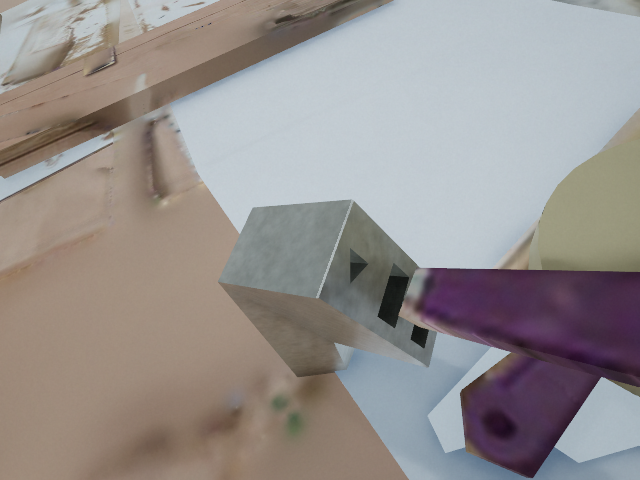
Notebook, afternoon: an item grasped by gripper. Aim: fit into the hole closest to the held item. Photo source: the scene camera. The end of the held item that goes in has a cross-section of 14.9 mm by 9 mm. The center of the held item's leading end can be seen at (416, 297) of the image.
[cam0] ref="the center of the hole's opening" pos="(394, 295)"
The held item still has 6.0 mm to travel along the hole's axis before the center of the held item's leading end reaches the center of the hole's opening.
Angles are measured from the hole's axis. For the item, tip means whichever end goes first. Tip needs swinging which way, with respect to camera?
Toward the camera.

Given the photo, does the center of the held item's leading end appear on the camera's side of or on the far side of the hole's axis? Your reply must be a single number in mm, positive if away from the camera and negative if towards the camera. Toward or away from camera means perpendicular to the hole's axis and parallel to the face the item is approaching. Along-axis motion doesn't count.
2

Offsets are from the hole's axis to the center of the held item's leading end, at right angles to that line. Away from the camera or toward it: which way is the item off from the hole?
away

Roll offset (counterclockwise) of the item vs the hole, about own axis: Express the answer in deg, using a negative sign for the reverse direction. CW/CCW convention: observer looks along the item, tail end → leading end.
2

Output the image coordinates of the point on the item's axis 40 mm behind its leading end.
(588, 322)

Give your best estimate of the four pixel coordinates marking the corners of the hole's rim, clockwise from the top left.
(393, 262), (409, 277), (395, 328), (377, 316)

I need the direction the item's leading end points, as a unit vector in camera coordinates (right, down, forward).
[-0.56, 0.01, 0.83]

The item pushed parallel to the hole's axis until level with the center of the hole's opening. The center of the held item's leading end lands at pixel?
(397, 294)

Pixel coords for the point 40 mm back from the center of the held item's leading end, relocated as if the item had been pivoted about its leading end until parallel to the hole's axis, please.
(601, 321)
